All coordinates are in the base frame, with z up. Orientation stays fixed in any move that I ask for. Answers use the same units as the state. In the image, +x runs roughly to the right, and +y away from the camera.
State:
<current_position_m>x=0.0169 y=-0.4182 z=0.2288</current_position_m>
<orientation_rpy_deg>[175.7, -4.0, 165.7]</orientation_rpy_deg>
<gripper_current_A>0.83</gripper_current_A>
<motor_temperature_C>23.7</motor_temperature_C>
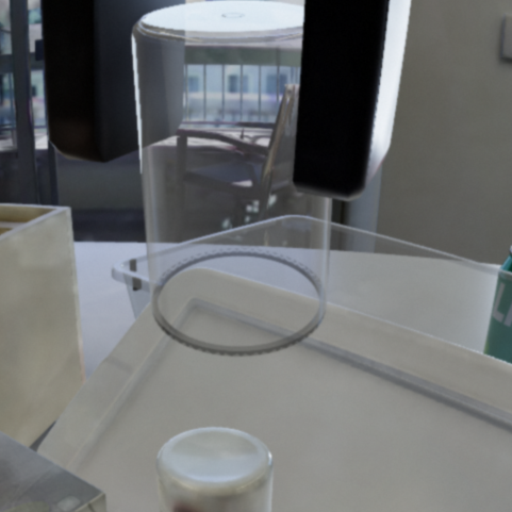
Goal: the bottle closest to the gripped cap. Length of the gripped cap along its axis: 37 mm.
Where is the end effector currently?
x=0.0169 y=-0.4182 z=0.2288

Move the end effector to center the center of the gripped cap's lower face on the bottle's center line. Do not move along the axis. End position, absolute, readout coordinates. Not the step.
x=0.0149 y=-0.4257 z=0.2288

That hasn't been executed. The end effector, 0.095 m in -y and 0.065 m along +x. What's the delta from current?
x=0.0650 y=-0.0950 z=0.0000
